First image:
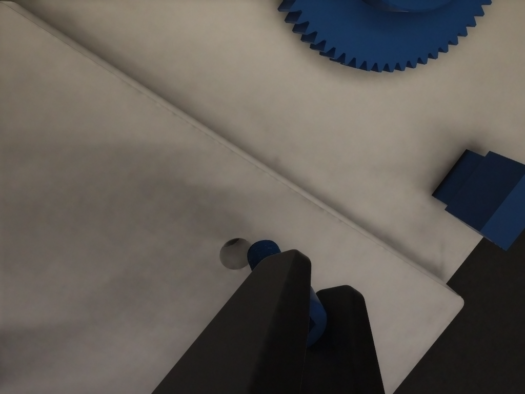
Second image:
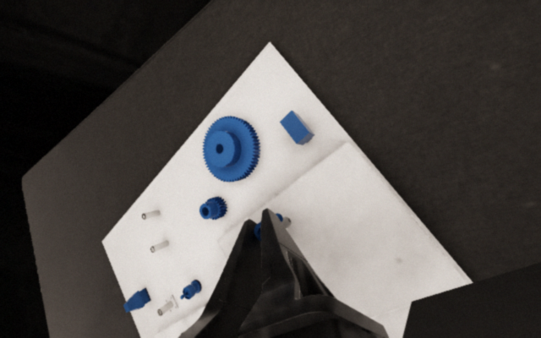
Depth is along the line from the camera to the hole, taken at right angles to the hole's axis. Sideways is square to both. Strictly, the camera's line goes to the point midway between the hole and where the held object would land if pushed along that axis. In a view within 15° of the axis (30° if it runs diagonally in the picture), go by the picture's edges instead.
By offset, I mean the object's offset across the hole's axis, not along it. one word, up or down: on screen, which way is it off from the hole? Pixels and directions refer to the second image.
up
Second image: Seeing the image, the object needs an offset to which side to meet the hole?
The right
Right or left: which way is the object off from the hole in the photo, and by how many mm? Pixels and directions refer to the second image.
Left, 2.9 mm
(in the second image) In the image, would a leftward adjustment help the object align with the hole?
No
